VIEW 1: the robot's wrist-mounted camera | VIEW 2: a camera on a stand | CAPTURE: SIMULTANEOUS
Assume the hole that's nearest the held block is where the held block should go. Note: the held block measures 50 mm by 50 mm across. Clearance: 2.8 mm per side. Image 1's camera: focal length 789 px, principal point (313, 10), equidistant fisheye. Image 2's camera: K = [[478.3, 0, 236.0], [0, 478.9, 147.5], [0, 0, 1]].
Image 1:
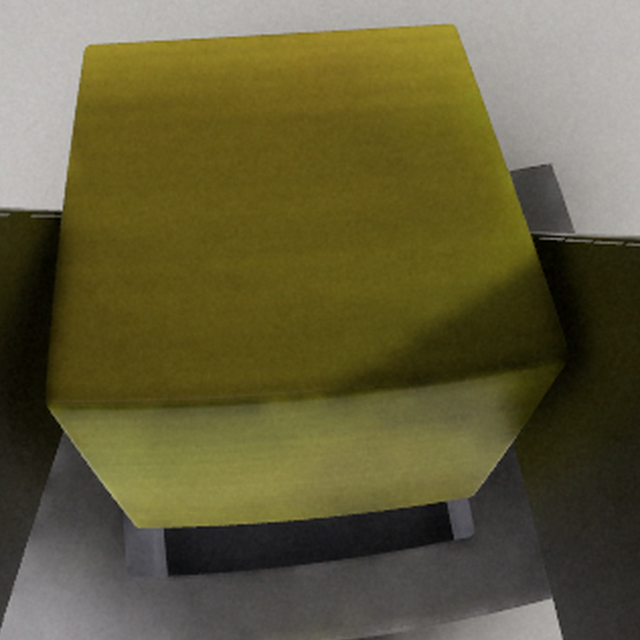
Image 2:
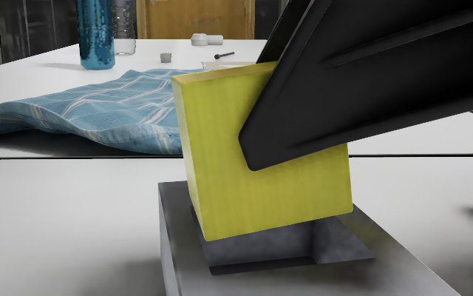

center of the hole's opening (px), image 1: (279, 405)
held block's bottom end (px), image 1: (290, 371)
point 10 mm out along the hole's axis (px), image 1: (272, 390)
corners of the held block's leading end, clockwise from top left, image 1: (136, 251), (415, 231), (476, 497), (134, 529)
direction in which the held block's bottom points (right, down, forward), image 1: [-0.02, 0.77, 0.64]
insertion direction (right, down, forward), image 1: [0.06, 0.68, 0.73]
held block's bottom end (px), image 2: (262, 203)
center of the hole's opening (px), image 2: (272, 228)
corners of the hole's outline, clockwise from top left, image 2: (188, 205), (314, 195), (377, 257), (211, 275)
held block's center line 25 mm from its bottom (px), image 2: (254, 138)
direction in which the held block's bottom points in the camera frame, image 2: [0.13, 0.97, 0.22]
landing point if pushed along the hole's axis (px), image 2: (262, 225)
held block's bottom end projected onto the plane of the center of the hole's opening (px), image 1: (294, 386)
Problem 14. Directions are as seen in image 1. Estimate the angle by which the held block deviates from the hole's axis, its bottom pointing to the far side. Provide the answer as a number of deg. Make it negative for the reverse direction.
-6
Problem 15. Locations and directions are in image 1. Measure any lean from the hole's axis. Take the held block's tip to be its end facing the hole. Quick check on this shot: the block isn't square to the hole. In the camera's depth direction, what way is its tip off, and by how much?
Toward the camera, 6°
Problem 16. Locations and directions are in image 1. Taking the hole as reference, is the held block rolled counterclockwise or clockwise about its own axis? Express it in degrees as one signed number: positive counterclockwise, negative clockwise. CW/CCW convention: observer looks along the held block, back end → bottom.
-1
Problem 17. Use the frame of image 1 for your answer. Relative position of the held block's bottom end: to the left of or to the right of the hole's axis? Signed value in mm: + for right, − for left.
+3.6
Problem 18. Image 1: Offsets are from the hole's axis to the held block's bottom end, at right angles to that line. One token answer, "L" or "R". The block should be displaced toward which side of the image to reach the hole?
L
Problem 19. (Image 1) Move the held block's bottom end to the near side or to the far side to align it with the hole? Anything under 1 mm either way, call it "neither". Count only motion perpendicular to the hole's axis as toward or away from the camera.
near side
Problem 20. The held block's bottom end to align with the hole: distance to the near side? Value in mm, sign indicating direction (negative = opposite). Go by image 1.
+2.4
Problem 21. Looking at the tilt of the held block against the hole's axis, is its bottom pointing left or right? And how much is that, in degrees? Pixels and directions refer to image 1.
7 degrees left
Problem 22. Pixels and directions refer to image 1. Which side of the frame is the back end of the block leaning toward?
Right
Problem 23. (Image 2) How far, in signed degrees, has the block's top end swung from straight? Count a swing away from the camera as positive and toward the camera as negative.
+3°
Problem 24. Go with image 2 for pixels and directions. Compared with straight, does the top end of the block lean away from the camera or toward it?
away
